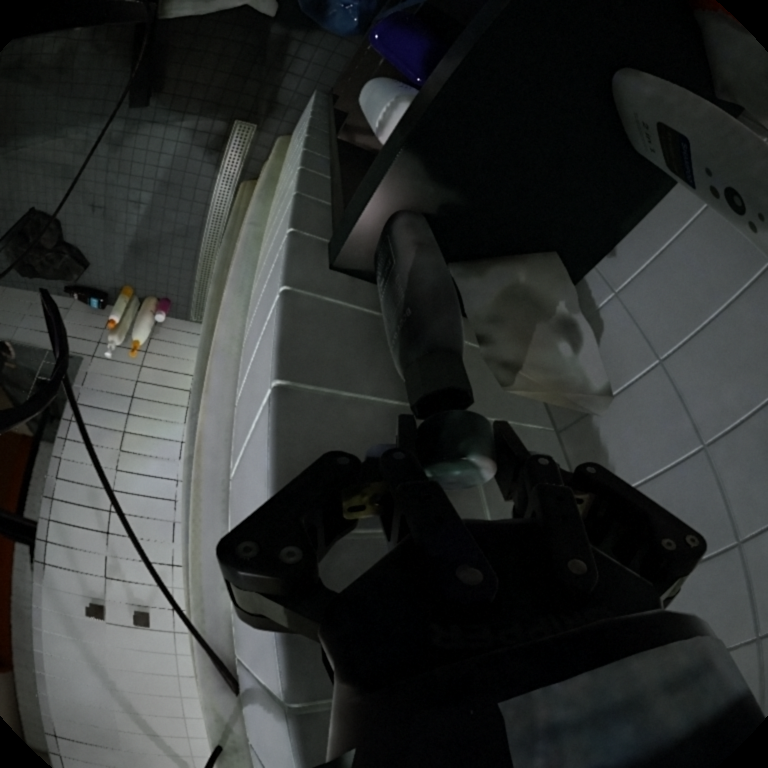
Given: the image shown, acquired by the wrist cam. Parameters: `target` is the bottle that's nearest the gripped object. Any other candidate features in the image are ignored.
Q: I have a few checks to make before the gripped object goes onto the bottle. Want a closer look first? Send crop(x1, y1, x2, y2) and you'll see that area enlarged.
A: crop(380, 340, 540, 500)
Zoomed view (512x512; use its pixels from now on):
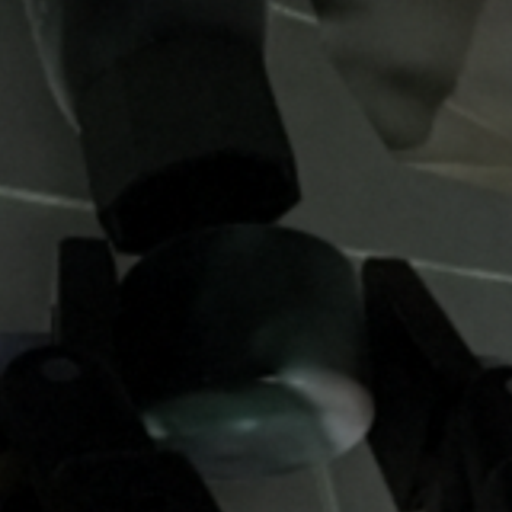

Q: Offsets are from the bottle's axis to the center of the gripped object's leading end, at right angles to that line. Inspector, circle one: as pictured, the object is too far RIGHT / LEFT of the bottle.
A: Right

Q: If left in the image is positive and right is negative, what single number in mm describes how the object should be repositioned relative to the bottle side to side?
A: +2 mm

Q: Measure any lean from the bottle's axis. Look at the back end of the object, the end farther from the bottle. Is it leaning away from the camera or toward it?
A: Toward it

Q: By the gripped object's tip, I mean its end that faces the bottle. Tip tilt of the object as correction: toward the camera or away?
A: As correction, the tip should be tilted 7° toward the camera.

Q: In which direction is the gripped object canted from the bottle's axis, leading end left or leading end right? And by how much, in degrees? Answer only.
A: 9° right

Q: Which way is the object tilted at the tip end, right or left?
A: Right

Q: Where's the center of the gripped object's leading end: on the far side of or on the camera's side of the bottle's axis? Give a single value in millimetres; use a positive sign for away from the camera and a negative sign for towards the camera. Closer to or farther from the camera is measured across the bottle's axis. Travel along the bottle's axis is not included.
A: +5

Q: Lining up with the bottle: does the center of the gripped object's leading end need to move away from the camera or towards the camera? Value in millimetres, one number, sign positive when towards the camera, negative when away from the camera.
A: +5
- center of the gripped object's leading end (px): (237, 288)
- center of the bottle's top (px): (204, 209)
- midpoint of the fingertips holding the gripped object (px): (229, 301)
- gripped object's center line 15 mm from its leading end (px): (243, 381)
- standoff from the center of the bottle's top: 11 mm
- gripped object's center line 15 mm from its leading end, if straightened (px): (261, 383)
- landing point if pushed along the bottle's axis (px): (219, 222)
